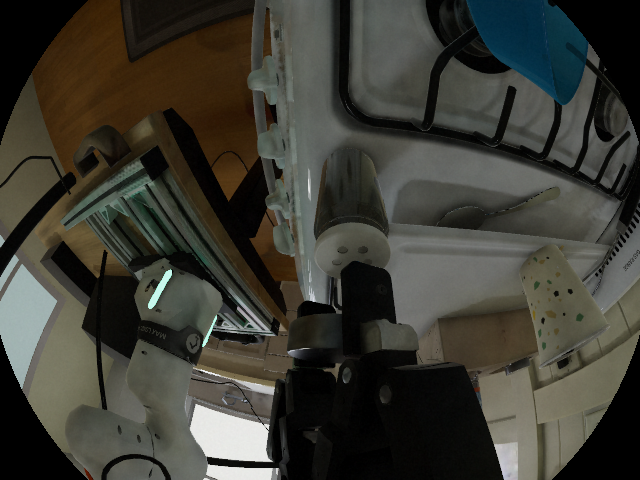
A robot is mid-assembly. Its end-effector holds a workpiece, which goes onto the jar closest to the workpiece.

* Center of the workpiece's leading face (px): (336, 328)
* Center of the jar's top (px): (352, 259)
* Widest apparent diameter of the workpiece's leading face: 94 px
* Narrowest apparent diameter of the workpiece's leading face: 26 px
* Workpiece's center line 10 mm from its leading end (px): (335, 349)
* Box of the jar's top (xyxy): [313, 230, 391, 281]
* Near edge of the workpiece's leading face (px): (335, 312)
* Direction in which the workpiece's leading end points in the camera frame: [0.06, -0.78, 0.62]
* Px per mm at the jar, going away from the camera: 1.3
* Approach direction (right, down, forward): [0.08, -0.71, 0.70]
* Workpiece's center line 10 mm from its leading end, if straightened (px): (335, 348)
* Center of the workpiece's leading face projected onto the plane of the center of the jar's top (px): (338, 274)

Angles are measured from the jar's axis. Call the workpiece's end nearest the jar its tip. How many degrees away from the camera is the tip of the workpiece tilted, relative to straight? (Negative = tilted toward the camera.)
-7°

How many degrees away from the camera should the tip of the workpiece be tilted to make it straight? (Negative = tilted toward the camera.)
7°

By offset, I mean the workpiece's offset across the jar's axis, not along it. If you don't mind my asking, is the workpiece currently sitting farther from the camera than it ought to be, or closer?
farther

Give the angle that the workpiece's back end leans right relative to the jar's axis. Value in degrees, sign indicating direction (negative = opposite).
0
